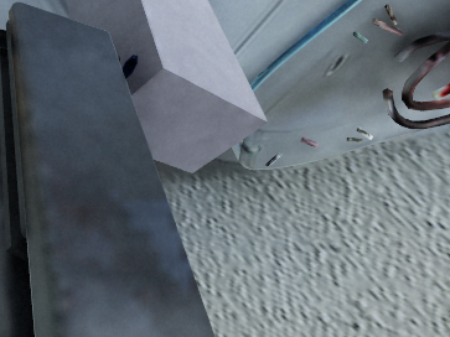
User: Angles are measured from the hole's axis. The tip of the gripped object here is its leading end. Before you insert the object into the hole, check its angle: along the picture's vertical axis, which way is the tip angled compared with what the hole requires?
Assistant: Up
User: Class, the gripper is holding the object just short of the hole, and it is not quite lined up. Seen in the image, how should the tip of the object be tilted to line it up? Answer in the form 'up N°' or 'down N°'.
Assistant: down 12°
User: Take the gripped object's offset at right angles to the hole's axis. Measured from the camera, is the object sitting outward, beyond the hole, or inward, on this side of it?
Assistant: Outward
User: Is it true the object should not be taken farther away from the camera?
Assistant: Yes
